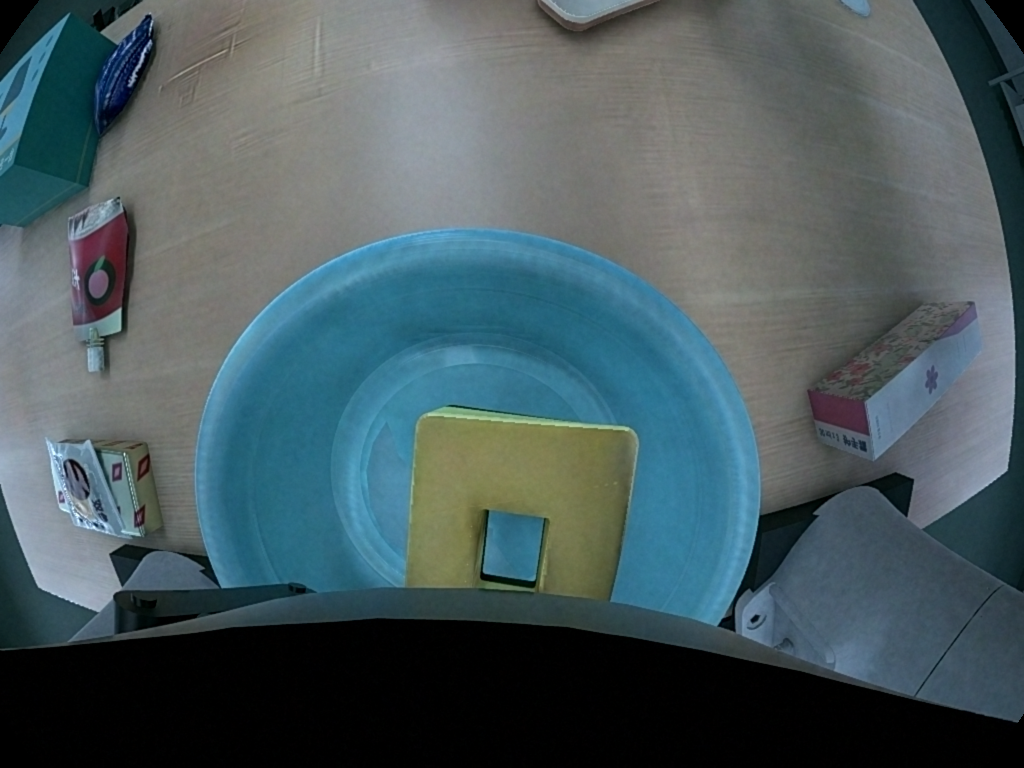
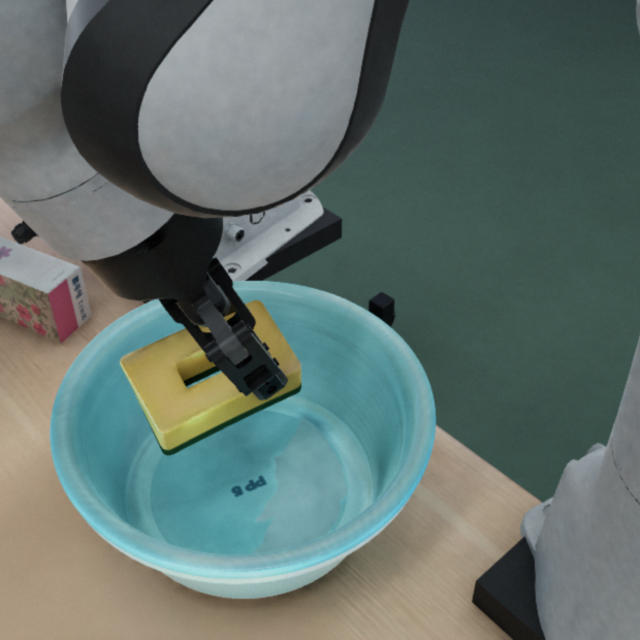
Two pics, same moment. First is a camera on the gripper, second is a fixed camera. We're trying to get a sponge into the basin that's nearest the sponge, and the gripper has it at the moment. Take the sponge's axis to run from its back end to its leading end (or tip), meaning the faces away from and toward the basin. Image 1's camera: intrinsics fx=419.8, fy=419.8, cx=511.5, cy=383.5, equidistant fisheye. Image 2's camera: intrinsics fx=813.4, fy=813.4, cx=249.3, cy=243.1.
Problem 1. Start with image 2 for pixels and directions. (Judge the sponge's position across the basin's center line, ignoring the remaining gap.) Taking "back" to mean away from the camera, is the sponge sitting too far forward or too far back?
too far back
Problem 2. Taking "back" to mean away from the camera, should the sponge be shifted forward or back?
forward
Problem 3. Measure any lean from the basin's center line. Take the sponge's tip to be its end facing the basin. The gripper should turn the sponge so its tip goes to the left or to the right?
So the tip goes to the left.
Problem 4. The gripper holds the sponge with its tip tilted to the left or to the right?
The tip is tilted to the right.
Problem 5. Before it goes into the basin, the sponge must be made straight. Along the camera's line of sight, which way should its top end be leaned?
Away from the camera
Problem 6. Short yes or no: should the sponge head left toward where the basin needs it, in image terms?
No
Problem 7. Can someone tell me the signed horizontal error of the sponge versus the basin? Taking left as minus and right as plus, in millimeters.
-15.9 mm
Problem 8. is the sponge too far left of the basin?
yes
